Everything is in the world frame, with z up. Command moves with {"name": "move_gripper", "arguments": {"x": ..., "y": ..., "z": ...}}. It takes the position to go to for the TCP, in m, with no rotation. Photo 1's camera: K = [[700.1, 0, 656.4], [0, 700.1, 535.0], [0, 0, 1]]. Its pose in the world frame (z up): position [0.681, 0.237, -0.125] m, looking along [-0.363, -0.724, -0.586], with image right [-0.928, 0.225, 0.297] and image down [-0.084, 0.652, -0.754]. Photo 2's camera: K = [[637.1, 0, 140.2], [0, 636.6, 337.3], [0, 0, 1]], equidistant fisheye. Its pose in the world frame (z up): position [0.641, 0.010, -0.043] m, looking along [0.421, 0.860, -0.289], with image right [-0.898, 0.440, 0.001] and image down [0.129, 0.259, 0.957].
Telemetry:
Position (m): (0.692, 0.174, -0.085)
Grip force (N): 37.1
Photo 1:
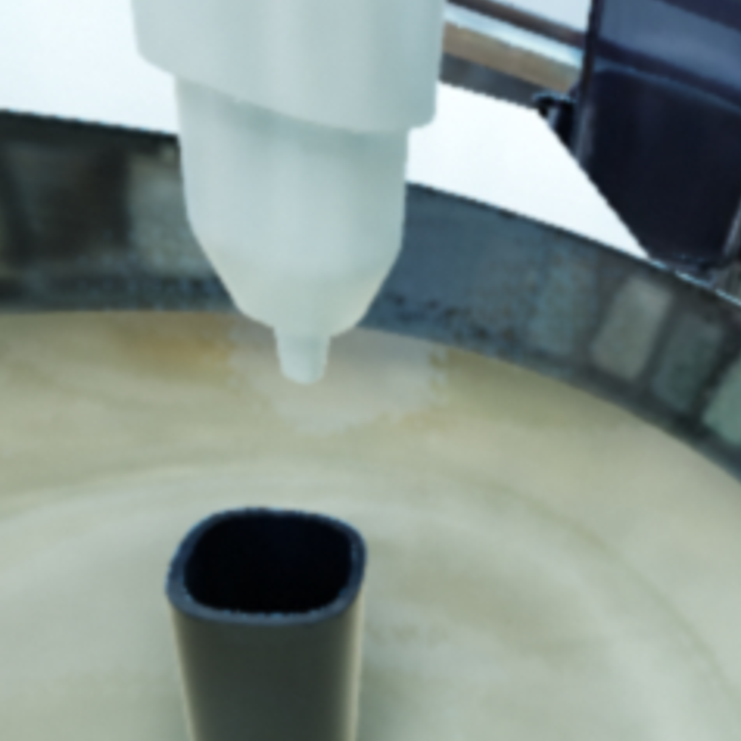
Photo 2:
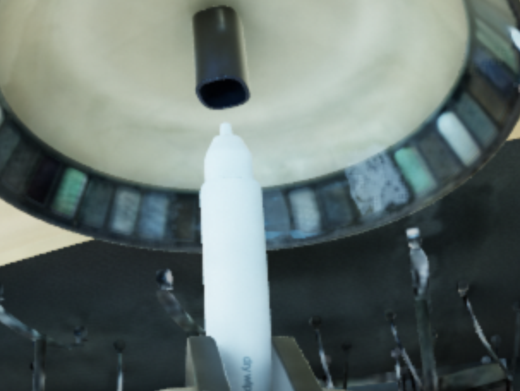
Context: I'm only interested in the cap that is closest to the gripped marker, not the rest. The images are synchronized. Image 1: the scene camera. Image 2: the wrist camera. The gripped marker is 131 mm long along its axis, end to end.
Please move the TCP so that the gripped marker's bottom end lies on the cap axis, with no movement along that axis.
{"name": "move_gripper", "arguments": {"x": 0.694, "y": 0.181, "z": -0.085}}

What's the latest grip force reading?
37.1 N

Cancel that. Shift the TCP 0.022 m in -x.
{"name": "move_gripper", "arguments": {"x": 0.670, "y": 0.174, "z": -0.085}}
